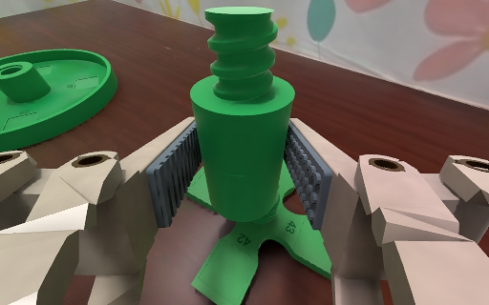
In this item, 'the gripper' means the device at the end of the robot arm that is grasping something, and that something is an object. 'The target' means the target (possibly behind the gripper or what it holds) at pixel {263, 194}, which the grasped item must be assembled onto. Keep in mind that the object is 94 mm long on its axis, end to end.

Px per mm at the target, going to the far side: 1.3
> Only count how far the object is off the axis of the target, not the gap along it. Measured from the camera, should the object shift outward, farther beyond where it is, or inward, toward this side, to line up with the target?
Outward
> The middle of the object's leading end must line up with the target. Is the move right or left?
Right
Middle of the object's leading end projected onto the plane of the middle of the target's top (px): (242, 199)
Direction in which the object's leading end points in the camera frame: [0.00, 0.75, 0.66]
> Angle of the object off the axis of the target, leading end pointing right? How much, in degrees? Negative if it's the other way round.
2.1
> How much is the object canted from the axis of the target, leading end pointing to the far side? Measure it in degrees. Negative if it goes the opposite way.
-8.4
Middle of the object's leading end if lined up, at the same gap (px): (264, 185)
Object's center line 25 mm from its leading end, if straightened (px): (243, 168)
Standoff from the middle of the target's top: 11.5 mm
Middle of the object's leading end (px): (242, 191)
